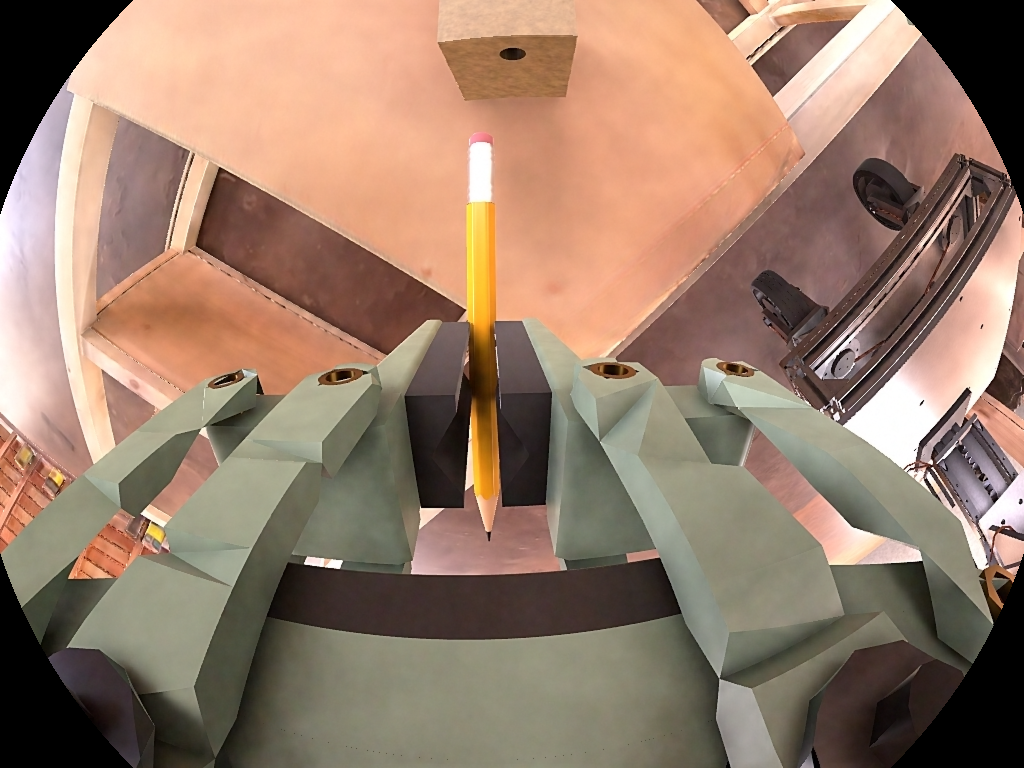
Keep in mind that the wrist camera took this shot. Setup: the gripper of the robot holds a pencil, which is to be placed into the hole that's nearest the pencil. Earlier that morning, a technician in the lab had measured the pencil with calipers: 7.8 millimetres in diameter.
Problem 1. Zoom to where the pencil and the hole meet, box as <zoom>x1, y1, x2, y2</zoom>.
<zoom>330, 0, 630, 300</zoom>
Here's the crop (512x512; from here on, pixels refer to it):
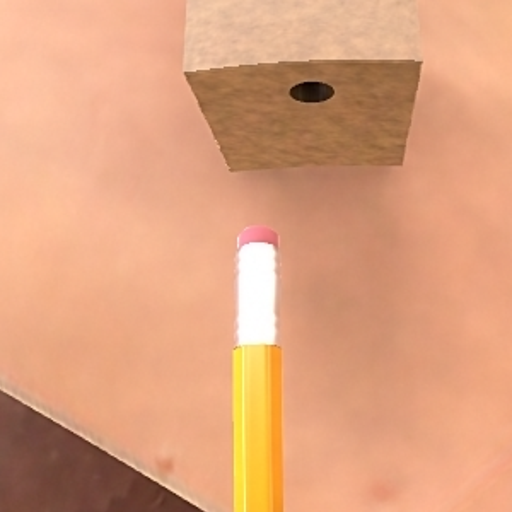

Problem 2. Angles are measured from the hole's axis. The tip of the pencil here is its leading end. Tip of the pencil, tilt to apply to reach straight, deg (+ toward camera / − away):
7°

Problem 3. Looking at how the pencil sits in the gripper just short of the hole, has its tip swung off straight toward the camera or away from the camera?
Its tip has swung 7° away from the camera.

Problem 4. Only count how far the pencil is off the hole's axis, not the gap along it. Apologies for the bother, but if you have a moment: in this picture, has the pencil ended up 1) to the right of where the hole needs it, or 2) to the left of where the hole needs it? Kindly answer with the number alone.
2

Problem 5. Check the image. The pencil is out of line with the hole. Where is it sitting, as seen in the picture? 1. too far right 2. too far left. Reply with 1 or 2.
2

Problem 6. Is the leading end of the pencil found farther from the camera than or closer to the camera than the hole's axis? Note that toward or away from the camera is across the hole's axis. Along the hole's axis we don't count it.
closer

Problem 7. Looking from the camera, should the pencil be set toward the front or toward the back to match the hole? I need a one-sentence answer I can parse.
It should be set toward the back.

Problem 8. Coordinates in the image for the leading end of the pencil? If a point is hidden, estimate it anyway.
(258, 231)

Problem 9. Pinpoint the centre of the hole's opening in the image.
(311, 92)

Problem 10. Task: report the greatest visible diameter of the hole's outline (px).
45

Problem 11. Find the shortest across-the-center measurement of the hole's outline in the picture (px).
21

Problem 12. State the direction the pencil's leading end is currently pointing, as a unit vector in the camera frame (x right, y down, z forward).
[-0.01, -0.98, -0.20]

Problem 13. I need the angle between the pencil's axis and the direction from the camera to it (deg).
63

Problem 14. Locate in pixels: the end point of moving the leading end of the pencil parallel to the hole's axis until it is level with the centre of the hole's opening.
(257, 77)

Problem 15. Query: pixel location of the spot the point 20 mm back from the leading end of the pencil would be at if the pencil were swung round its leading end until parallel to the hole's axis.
(260, 341)

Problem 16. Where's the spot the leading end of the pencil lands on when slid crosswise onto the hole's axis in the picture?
(315, 241)
